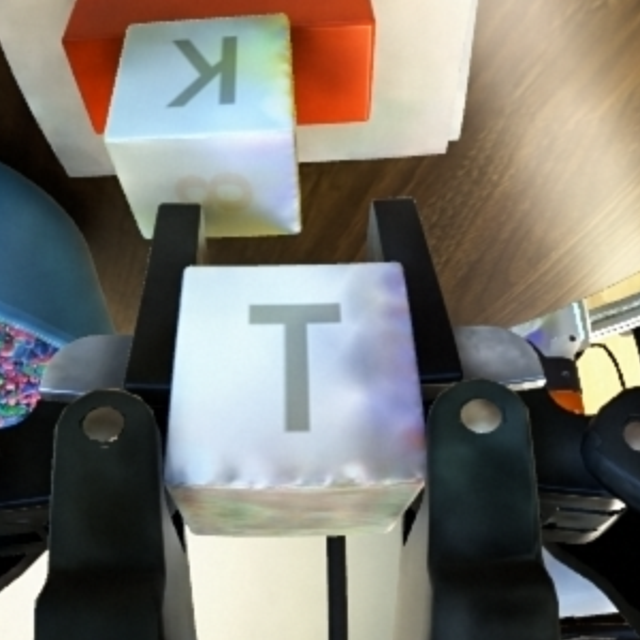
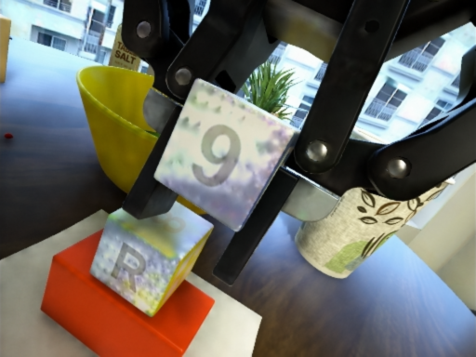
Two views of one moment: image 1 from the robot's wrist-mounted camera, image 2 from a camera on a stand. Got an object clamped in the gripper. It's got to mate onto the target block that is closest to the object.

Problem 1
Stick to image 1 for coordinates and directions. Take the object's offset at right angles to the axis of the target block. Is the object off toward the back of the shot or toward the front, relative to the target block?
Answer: Toward the back
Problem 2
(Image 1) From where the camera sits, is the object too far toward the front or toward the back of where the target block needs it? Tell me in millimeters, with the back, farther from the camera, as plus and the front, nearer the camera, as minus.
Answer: +3 mm
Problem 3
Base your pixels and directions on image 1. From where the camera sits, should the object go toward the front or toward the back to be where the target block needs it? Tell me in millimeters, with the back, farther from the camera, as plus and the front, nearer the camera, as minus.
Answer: -3 mm
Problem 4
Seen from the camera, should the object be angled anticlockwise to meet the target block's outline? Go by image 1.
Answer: Yes
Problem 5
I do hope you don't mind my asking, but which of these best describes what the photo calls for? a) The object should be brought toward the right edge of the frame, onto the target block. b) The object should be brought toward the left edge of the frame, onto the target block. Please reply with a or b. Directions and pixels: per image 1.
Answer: b
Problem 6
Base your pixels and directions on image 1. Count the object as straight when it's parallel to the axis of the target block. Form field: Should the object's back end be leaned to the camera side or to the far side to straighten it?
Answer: The back end should be leaned 6° to the far side.
